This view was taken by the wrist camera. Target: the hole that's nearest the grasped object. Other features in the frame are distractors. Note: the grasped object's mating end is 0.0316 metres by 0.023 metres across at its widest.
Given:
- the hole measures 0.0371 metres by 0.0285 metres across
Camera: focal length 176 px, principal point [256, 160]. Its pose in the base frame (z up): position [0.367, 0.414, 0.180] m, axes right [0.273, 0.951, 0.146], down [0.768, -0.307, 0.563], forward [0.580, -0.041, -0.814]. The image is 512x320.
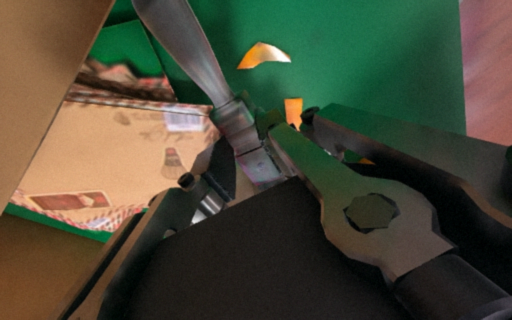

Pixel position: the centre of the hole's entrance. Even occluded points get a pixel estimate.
[275, 169]
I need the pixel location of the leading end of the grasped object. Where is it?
[273, 171]
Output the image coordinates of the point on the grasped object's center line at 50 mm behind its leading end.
[240, 122]
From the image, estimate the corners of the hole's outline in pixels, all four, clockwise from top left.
[254, 169], [289, 150], [301, 169], [259, 191]
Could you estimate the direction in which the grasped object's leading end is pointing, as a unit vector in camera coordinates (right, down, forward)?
[0.50, 0.71, 0.50]
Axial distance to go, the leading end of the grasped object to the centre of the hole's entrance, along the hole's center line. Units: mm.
1.6 mm
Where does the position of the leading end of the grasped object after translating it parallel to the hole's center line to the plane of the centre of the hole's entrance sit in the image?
[274, 172]
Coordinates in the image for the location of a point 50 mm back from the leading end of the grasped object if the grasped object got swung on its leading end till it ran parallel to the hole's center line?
[240, 123]
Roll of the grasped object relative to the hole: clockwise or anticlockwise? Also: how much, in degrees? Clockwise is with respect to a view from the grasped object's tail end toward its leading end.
Clockwise, 15°
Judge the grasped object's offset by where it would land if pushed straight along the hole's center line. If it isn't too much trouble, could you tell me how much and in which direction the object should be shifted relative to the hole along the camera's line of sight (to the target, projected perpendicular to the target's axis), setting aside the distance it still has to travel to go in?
2.2 mm away from the camera
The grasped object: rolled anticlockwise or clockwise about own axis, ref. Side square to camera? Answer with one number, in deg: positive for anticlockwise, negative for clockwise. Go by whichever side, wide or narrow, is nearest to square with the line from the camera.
-24
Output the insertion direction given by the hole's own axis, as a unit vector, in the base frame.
[0.97, 0.24, 0.00]
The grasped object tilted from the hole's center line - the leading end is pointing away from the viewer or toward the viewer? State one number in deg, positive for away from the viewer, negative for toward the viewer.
-3
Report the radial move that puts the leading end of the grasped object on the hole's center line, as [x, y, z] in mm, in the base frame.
[-0.5, 1.9, -2.5]
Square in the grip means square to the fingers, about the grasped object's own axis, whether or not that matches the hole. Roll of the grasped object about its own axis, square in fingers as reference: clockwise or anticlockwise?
Clockwise
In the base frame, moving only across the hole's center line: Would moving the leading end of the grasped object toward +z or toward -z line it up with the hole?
-z
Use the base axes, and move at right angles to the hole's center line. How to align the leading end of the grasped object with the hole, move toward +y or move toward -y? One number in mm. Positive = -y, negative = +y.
-1.9
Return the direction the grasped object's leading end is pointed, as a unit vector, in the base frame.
[0.97, 0.24, 0.06]
